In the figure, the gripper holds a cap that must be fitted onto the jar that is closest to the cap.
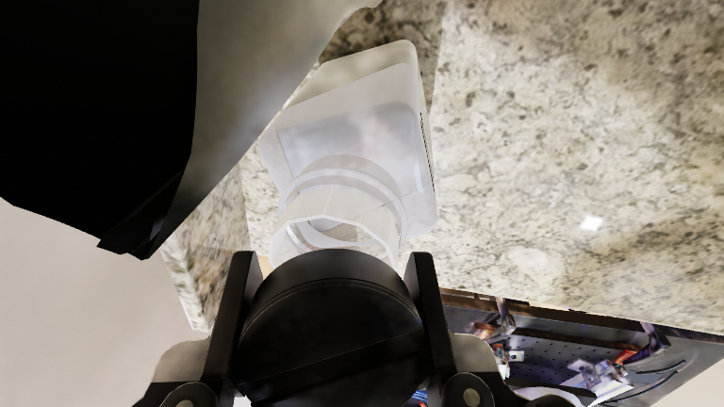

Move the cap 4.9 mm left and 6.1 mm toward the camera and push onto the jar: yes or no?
No. Tilt the cap's back end 10 degrees left and 20 degrees away from the camera, pivoting on its leading end. Then make that move, and push it straight on.
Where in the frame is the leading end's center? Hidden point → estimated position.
[333, 318]
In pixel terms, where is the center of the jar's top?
[331, 265]
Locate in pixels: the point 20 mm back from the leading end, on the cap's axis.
[335, 368]
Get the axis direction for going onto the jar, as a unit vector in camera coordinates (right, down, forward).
[0.12, -0.61, 0.78]
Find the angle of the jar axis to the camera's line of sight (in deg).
50 degrees
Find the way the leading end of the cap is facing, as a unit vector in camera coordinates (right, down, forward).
[-0.11, -0.35, 0.93]
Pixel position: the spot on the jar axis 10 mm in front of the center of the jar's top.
[325, 288]
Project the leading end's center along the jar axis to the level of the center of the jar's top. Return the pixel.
[341, 278]
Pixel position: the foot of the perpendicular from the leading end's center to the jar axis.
[320, 304]
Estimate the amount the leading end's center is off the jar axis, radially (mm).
7.9 mm
